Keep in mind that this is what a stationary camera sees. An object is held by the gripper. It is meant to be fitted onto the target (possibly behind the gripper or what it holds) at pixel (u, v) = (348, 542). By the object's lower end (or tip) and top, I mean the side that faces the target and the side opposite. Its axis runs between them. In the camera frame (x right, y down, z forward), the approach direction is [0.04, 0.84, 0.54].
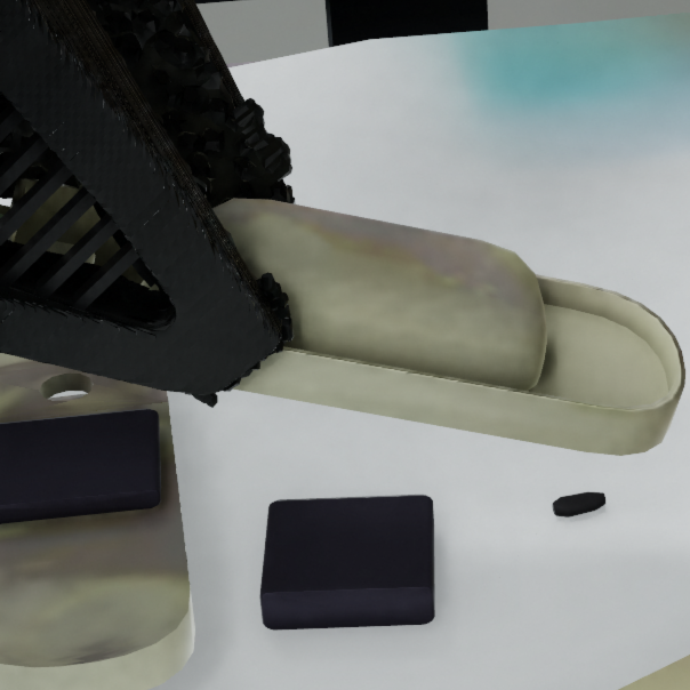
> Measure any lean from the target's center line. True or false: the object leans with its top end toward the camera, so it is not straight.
True
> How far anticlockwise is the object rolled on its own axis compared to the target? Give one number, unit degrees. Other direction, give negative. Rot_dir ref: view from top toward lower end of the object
+1
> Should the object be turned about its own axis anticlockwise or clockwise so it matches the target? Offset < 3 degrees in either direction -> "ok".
ok
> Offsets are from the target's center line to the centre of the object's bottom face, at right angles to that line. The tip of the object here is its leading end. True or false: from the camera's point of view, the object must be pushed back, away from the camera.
True
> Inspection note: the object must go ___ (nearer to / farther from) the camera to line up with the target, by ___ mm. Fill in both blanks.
Farther from, 7.5 mm
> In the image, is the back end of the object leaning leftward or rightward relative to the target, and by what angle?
Rightward, 16°
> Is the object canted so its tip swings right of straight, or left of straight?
Left
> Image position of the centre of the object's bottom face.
(311, 336)
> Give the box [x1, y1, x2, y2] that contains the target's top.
[257, 492, 434, 595]
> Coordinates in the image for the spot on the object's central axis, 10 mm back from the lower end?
(325, 279)
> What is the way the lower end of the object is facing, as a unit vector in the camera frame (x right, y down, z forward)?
[-0.23, 0.80, 0.56]
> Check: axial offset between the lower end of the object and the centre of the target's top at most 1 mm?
no
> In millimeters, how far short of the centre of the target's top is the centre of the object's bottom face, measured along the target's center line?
42.5 mm
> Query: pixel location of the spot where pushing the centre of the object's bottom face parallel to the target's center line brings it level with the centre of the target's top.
(331, 572)
